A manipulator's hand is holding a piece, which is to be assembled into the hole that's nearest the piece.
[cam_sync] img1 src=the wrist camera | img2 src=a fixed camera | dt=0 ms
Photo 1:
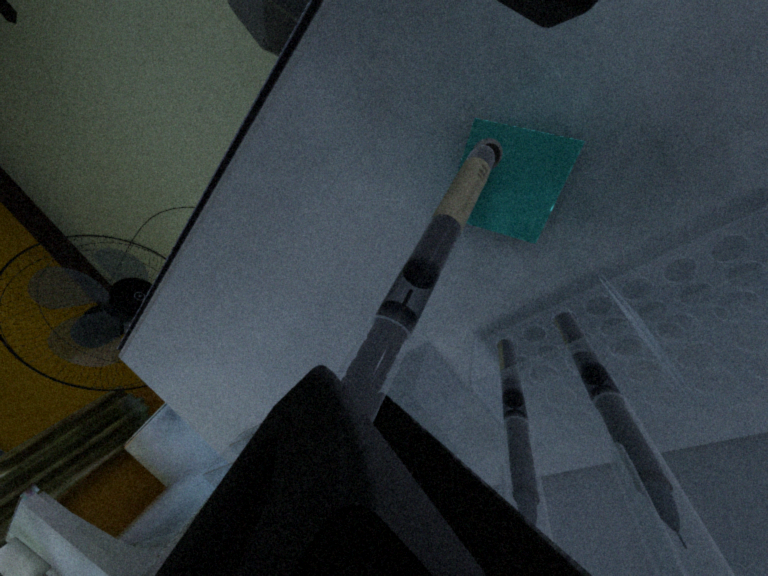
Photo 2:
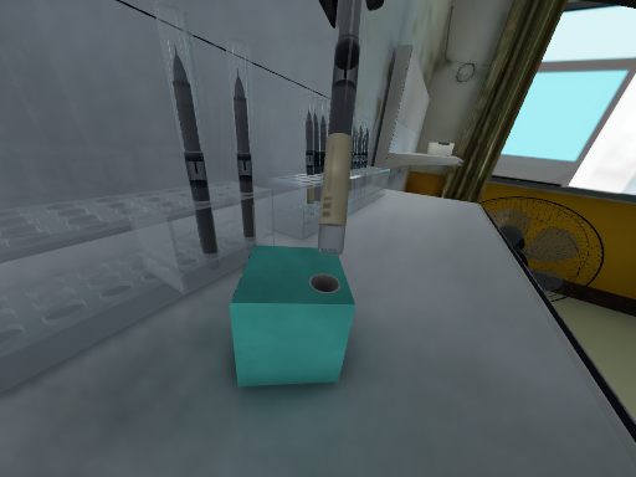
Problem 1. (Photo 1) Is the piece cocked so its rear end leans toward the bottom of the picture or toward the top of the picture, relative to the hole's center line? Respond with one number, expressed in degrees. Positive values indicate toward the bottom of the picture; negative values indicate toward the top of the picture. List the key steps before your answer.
Leading end at [483, 155]
50 mm back along its center line: [436, 242]
If it were straight, that would be at [473, 152]
The difference has a component of 93.5 px toward the bottom of the picture
At about 4.05 px/mm, that's 93.5 / 4.05 = 23.1 mm
Its rear end leans asin(23.1 / 50) = 28° that way, so its leading end points toward the top of the picture
Final answer: 28

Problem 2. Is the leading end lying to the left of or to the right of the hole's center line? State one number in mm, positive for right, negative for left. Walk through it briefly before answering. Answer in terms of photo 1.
Leading end at [483, 155], hole at [486, 154]
Gap along the axis ≈ 12.0 mm
Pushed straight in, it lands at [484, 156]
Its miss has a component of 1.5 px left
Scale that way ≈ 2.56 px/mm
Offset = 1.5 / 2.56 = 0.6 mm
Final answer: -0.6

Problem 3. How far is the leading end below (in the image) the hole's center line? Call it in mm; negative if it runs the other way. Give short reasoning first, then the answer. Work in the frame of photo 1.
Leading end at [483, 155], hole at [486, 154]
Gap along the axis ≈ 12.0 mm
Pushed straight in, it lands at [484, 156]
Its miss has a component of 1.1 px toward the bottom of the picture
Scale that way ≈ 2.7 px/mm
Offset = 1.1 / 2.7 = 0.4 mm
Final answer: 0.4

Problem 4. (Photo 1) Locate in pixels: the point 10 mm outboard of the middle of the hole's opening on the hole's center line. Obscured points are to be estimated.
[485, 154]

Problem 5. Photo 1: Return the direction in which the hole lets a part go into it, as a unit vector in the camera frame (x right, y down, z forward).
[0.34, -0.38, 0.86]

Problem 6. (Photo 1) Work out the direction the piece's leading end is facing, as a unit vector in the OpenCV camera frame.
[0.44, -0.73, 0.52]

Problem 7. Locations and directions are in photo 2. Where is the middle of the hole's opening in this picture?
[324, 282]

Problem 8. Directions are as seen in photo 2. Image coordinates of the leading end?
[329, 255]

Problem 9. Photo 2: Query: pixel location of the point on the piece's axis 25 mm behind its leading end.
[335, 188]

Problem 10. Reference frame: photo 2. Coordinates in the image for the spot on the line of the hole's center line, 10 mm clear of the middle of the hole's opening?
[328, 260]

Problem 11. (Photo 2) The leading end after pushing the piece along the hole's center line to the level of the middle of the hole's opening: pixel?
[326, 281]
